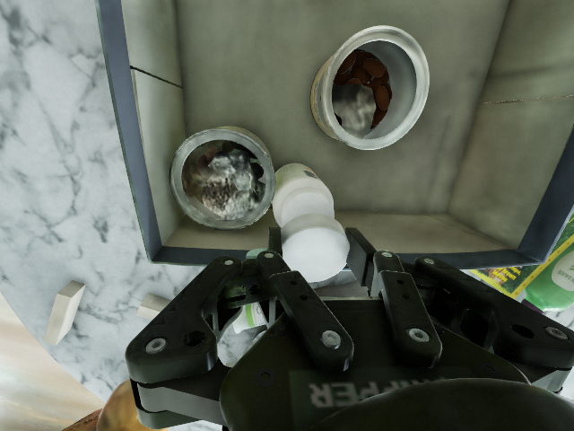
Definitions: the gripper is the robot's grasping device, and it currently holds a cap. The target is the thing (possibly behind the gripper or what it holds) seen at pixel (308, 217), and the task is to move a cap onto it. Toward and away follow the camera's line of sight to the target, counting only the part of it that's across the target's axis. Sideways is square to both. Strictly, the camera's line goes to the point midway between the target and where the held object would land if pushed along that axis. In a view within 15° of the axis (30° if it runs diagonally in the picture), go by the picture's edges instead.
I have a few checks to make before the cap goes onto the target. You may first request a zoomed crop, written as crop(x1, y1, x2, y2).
crop(240, 150, 380, 290)
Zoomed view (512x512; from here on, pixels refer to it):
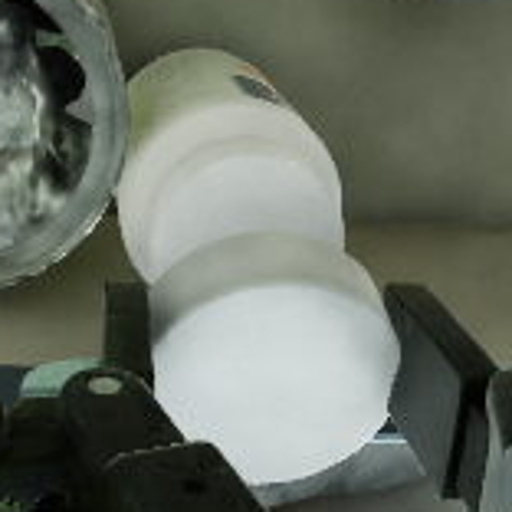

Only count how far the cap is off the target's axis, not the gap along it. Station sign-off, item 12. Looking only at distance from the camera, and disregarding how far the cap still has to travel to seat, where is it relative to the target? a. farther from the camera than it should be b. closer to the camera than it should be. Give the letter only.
a

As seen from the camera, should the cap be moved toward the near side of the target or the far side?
near

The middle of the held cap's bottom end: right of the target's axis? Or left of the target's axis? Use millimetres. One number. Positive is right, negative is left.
-5.2

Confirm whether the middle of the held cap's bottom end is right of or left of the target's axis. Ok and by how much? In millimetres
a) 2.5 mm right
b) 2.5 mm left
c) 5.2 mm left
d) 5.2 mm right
c

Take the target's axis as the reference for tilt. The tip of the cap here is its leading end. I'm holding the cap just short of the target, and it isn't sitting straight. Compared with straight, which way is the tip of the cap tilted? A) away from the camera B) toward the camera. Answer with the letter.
B

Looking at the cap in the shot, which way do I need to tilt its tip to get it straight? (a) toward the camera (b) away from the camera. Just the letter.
b

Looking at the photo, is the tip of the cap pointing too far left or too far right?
It's pointing too far right.

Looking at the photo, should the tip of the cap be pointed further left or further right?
It should be pointed further left.
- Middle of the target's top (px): [248, 248]
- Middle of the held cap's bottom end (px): [257, 335]
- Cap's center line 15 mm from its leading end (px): [269, 389]
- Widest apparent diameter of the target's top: 197 px
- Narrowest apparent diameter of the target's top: 177 px
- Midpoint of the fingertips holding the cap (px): [259, 326]
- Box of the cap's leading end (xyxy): [132, 229, 381, 427]
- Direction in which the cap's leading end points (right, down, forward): [-0.06, -0.54, 0.84]
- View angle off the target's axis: 24°
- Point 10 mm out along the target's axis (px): [257, 267]
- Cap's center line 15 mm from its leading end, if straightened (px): [273, 375]
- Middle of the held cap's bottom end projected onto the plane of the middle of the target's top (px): [236, 282]
